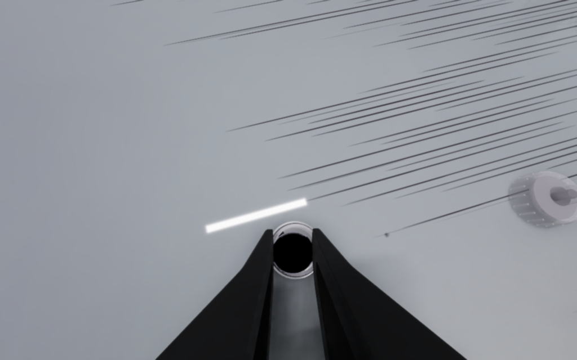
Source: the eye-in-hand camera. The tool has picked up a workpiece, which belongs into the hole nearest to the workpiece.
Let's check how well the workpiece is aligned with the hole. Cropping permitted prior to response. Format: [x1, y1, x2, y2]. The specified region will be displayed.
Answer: [220, 200, 330, 310]
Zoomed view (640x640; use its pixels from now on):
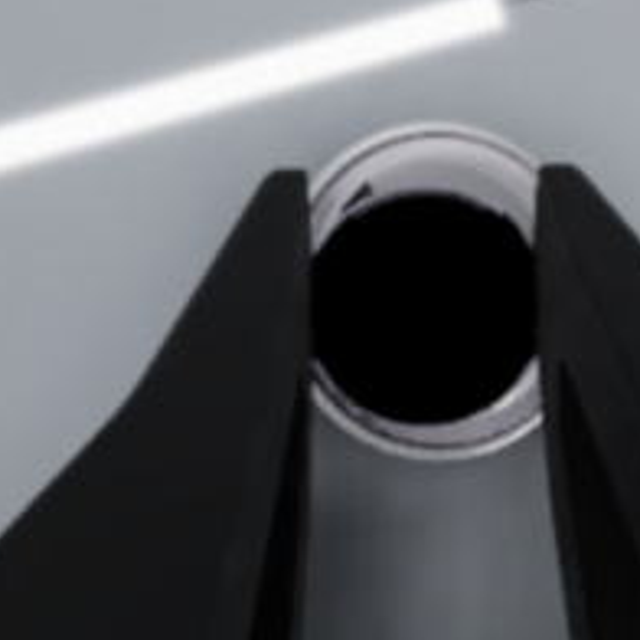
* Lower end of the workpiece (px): x=423, y=296
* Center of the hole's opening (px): x=440, y=286
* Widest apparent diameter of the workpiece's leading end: 238 px
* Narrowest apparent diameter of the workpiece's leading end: 232 px
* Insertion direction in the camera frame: [-0.03, 0.27, 0.96]
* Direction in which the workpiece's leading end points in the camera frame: [-0.02, -0.05, 1.00]
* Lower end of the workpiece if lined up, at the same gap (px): x=443, y=287
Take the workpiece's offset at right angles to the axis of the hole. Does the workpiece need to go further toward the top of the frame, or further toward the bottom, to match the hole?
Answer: Further toward the top
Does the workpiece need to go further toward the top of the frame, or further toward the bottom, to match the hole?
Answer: Further toward the top
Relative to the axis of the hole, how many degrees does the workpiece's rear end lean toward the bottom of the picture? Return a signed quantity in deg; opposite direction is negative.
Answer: 19
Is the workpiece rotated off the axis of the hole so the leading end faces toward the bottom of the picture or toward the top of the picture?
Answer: Up
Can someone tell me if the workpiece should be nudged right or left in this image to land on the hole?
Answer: It should be nudged right.
